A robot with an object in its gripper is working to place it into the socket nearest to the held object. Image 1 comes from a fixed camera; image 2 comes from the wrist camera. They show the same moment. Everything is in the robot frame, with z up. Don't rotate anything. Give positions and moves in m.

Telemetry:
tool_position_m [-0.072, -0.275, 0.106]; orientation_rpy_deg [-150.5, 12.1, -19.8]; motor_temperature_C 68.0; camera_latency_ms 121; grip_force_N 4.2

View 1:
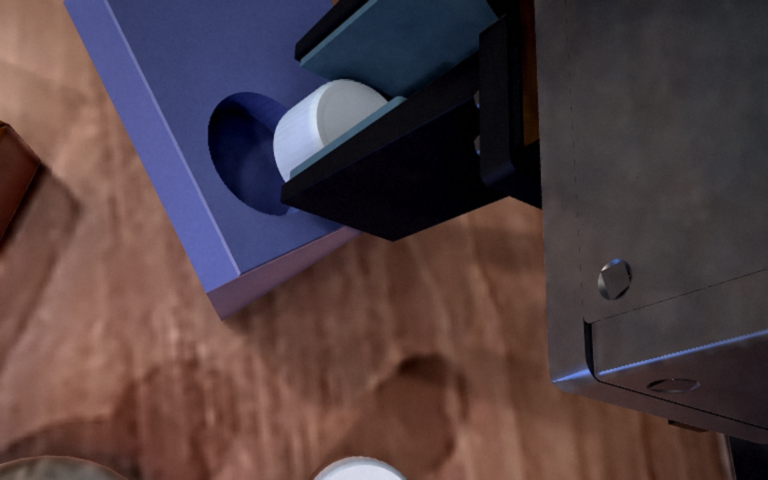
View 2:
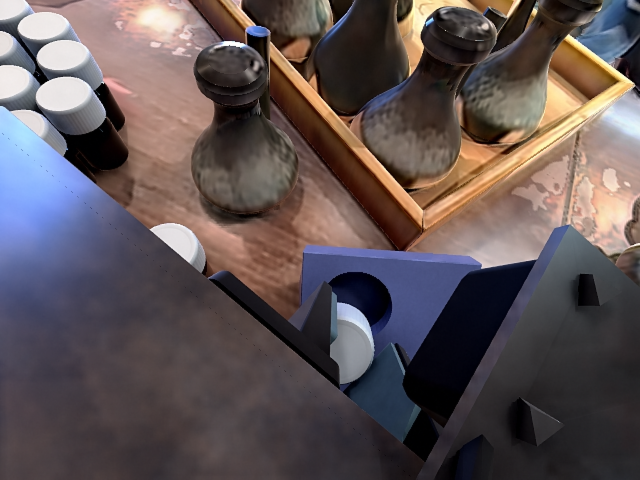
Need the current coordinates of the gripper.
[-0.072, -0.275, 0.106]
